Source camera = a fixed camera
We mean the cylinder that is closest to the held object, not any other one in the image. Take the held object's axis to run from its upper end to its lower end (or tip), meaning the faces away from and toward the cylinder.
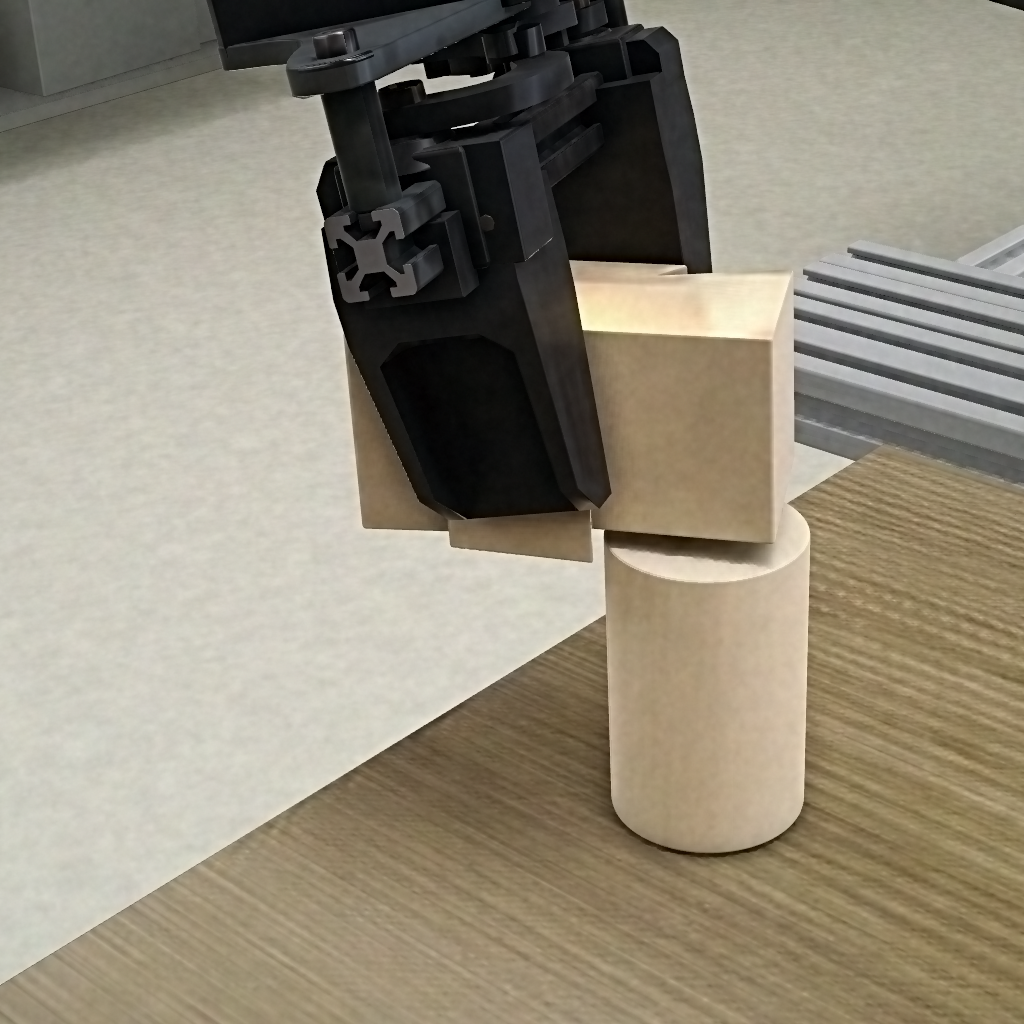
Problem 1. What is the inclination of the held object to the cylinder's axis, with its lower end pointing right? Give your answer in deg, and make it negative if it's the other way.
1

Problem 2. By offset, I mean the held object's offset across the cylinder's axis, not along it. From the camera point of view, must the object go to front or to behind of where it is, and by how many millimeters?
To front, 7.7 mm

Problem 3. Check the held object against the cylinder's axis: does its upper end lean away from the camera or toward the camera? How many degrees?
Away, 4°

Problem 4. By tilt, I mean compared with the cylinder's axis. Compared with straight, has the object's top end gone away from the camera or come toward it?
Away

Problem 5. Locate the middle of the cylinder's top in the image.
(706, 530)

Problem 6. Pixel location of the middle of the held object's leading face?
(574, 497)

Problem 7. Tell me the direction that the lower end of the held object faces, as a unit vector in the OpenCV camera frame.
[0.06, 0.92, 0.40]

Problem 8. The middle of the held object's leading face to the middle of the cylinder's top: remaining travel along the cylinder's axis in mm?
1.8 mm

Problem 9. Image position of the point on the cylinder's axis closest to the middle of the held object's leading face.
(706, 519)

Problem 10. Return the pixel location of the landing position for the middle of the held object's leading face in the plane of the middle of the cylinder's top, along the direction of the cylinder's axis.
(574, 508)
